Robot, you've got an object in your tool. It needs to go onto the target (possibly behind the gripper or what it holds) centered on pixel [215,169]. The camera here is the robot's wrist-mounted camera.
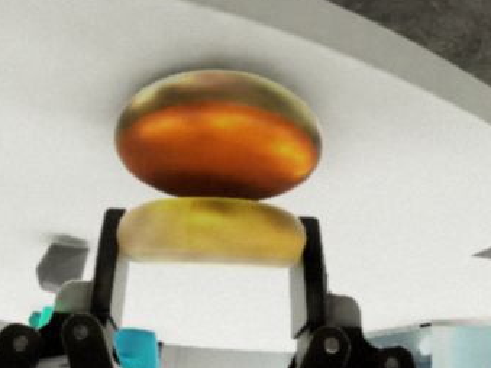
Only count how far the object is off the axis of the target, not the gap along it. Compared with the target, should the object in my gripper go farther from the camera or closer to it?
It should go closer to the camera.

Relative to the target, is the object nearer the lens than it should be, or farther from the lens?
Farther

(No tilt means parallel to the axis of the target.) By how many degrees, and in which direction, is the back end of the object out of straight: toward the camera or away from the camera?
12.2°, away from the camera
